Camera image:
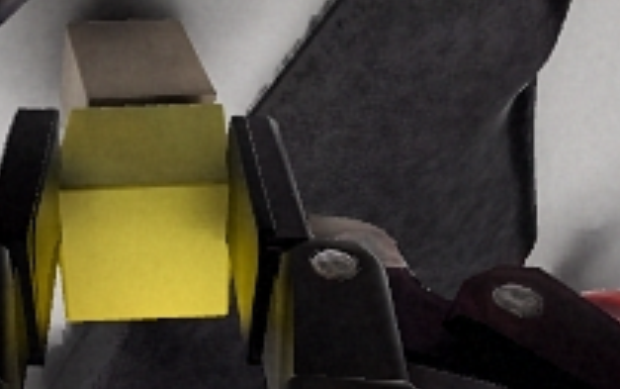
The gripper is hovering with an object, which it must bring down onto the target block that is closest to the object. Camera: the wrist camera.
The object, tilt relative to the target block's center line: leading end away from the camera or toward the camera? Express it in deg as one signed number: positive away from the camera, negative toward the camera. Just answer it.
15
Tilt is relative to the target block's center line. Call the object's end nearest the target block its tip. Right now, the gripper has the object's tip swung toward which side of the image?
Right
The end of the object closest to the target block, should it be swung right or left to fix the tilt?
It should be swung left.
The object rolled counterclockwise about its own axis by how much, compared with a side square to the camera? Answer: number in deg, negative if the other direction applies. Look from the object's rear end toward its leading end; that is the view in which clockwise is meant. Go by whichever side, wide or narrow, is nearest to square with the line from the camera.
1
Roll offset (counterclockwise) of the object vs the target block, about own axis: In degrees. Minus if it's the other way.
8
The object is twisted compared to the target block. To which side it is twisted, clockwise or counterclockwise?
Counterclockwise
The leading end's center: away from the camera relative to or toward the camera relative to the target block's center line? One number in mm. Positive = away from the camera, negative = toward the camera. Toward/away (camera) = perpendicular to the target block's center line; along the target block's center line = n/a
1.0
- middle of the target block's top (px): (148, 139)
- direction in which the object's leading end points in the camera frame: [-0.04, -0.55, 0.83]
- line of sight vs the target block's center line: 43°
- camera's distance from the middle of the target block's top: 15.9 cm
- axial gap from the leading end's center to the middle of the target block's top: 7.1 mm
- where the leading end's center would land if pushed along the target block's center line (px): (139, 147)
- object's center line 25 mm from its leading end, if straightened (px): (185, 260)
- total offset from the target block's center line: 2.5 mm
